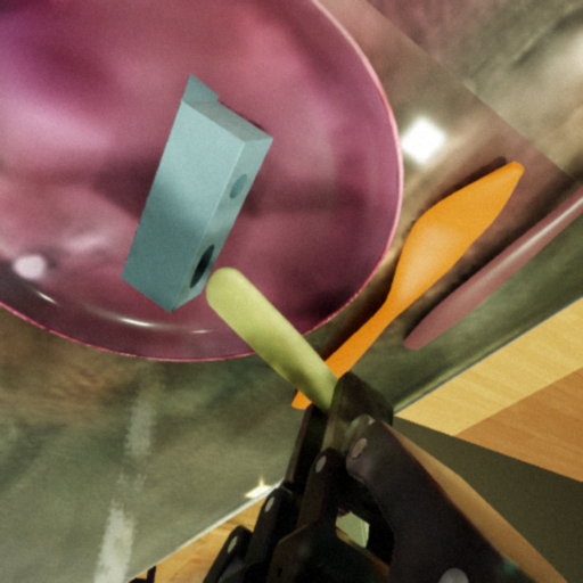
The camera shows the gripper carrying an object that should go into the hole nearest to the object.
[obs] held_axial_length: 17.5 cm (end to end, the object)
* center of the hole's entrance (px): [202, 266]
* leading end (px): [211, 275]
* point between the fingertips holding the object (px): [348, 402]
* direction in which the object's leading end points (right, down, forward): [-0.70, -0.69, 0.16]
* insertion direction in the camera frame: [-0.81, -0.57, 0.11]
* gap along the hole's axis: 4.5 mm
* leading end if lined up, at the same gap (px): [211, 273]
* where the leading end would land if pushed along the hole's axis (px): [202, 269]
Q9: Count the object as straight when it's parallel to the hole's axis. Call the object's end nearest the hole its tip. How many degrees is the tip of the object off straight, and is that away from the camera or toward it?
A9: 2°, away from the camera
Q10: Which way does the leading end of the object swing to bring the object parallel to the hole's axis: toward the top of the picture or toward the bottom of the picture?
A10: down
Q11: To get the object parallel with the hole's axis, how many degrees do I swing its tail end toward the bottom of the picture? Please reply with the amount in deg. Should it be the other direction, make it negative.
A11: -10
